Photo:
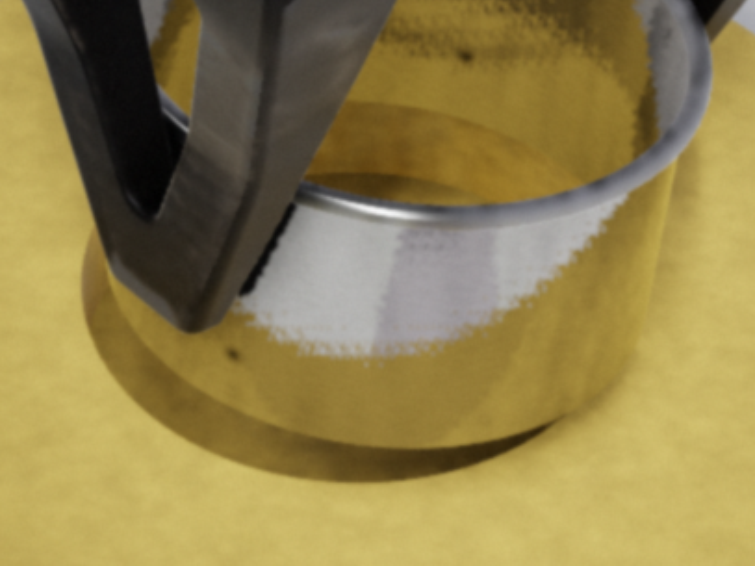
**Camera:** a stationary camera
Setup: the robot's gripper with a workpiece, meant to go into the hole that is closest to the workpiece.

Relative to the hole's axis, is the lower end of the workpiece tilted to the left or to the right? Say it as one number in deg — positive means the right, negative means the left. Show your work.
Lower end at (378, 265)
30 mm back along its center line: (408, 65)
If it were straight, that would be at (383, 81)
The difference has a component of 24.5 px to the right
At about 8.67 px/mm, that's 24.5 / 8.67 = 2.8 mm
Its top leans asin(2.8 / 30) = 5° that way, so its lower end points to the left
Answer: -5

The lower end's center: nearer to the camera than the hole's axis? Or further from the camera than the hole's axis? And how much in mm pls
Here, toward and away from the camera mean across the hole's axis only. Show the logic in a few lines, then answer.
Lower end at (378, 265), hole at (356, 278)
Gap along the axis ≈ 5.4 mm
Pushed straight in, it lands at (377, 296)
Its miss has a component of 17.8 px nearer to the camera
Scale that way ≈ 5.9 px/mm
Offset = 17.8 / 5.9 = 3.0 mm
Answer: Nearer, 3.0 mm

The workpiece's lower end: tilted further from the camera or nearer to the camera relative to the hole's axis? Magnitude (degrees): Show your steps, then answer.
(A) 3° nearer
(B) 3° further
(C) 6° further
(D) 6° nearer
Lower end at (378, 265)
30 mm back along its center line: (408, 65)
If it were straight, that would be at (383, 81)
The difference has a component of 18.3 px further from the camera
At about 5.87 px/mm, that's 18.3 / 5.87 = 3.1 mm
Its top leans asin(3.1 / 30) = 6° that way, so its lower end points nearer to the camera
Answer: D

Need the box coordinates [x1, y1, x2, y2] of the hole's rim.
[81, 91, 629, 482]

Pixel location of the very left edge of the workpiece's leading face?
(105, 238)

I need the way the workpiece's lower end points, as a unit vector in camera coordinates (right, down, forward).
[-0.14, 0.79, 0.60]

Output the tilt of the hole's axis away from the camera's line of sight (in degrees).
45°

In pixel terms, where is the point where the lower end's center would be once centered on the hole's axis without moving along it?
(357, 246)
